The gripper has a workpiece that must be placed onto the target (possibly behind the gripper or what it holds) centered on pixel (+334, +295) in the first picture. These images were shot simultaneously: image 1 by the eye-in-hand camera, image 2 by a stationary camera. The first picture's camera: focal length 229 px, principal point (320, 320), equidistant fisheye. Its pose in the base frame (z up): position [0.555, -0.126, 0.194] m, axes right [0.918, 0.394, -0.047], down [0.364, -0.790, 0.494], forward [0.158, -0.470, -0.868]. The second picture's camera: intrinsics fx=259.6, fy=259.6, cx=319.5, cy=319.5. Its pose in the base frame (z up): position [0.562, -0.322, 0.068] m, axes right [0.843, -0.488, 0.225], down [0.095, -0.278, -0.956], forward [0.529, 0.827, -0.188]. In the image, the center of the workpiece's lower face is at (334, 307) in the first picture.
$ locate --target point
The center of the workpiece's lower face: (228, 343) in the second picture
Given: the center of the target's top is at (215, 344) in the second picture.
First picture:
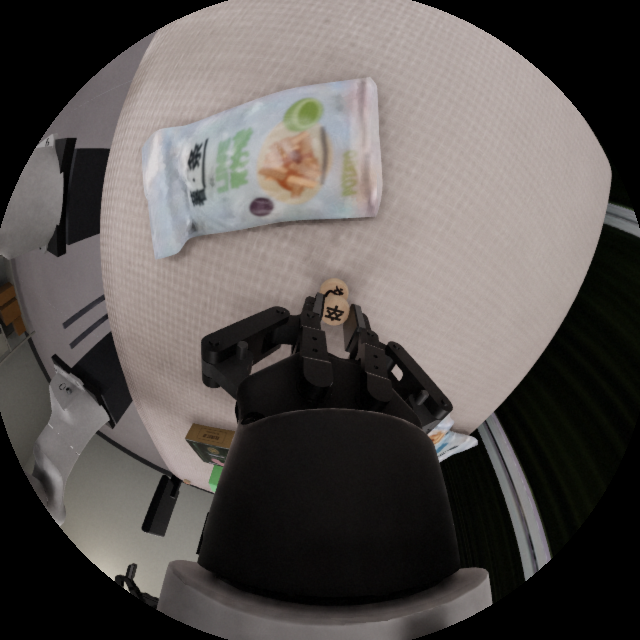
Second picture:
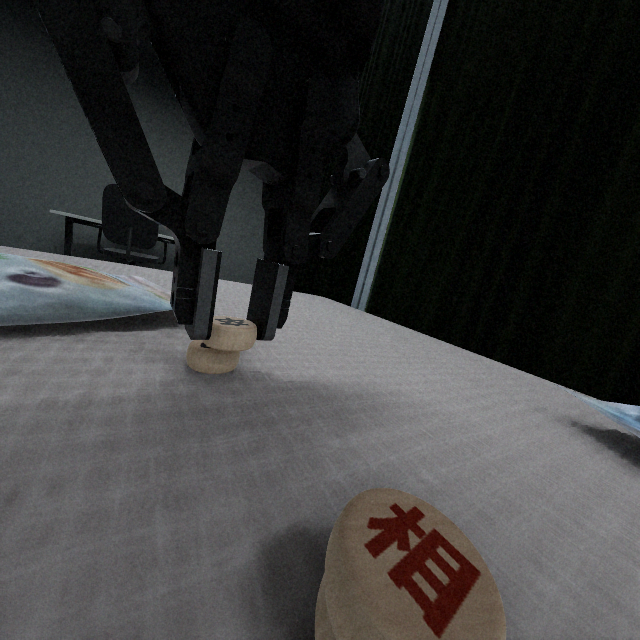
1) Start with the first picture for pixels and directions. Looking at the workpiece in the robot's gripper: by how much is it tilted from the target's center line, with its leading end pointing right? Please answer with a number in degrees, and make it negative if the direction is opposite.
0
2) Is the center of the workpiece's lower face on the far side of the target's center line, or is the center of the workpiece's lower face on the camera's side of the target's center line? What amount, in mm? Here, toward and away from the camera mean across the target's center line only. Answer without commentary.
Far side, 9.2 mm
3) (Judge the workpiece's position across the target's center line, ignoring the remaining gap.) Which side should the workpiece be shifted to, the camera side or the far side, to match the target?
The camera side, 9.2 mm.
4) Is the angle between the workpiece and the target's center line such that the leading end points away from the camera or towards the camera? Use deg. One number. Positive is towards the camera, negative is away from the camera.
-1
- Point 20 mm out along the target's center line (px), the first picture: (334, 305)
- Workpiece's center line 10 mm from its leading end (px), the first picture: (334, 312)
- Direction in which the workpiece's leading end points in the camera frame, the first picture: [0.05, -0.48, 0.88]
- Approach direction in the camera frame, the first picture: [0.05, -0.49, 0.87]
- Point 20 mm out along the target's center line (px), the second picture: (221, 305)
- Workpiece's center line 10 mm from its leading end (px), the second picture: (231, 323)
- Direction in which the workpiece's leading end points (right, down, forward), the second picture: [-0.21, 0.96, 0.18]
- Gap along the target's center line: 3.9 mm
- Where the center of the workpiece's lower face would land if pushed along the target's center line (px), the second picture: (227, 351)
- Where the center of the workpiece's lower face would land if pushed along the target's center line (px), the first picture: (334, 305)
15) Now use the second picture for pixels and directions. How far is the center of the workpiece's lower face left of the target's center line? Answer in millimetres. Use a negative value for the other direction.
-5.7
